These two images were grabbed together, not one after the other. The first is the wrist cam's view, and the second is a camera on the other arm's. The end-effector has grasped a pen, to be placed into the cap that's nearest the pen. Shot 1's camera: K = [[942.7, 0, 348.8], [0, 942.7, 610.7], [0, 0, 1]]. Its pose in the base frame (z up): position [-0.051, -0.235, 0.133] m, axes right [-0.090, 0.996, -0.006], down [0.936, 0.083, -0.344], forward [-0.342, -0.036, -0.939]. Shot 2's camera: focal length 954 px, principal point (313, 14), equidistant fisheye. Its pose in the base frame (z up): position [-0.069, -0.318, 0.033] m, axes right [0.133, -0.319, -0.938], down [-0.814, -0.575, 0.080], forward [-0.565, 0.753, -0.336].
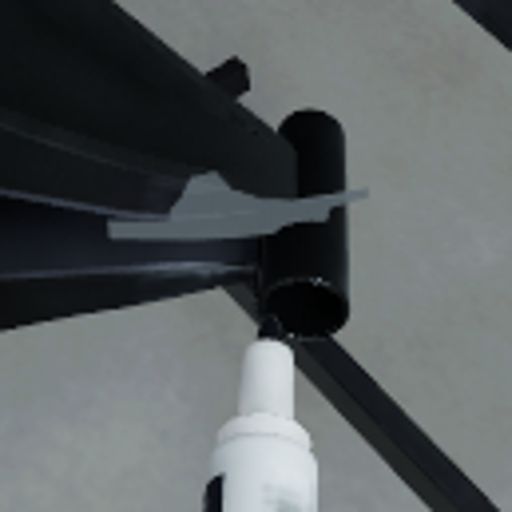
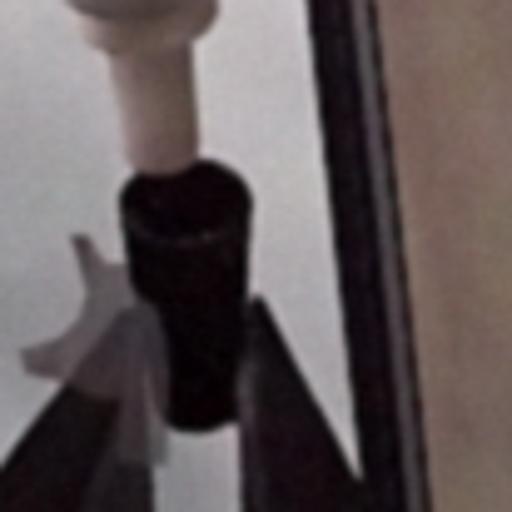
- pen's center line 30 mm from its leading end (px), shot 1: (261, 486)
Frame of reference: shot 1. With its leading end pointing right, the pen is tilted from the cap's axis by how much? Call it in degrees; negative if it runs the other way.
-1
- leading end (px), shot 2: (170, 209)
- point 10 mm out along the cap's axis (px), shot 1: (300, 364)
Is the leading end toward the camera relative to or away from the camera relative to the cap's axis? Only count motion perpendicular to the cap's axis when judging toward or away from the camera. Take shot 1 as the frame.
toward
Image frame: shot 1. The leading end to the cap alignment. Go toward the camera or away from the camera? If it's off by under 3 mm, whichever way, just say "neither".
neither
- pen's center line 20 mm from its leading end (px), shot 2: (148, 40)
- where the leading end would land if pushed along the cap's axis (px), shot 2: (171, 232)
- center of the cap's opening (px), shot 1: (302, 311)
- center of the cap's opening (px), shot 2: (185, 198)
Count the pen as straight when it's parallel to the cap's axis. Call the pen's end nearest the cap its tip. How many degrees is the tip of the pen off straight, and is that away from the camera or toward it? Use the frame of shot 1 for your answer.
3°, away from the camera
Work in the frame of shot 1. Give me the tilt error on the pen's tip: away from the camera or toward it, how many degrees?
Away from the camera, 3°
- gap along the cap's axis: 3.3 mm
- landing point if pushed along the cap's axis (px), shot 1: (271, 299)
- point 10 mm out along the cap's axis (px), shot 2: (182, 124)
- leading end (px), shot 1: (270, 316)
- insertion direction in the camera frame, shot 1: [0.01, -0.92, 0.40]
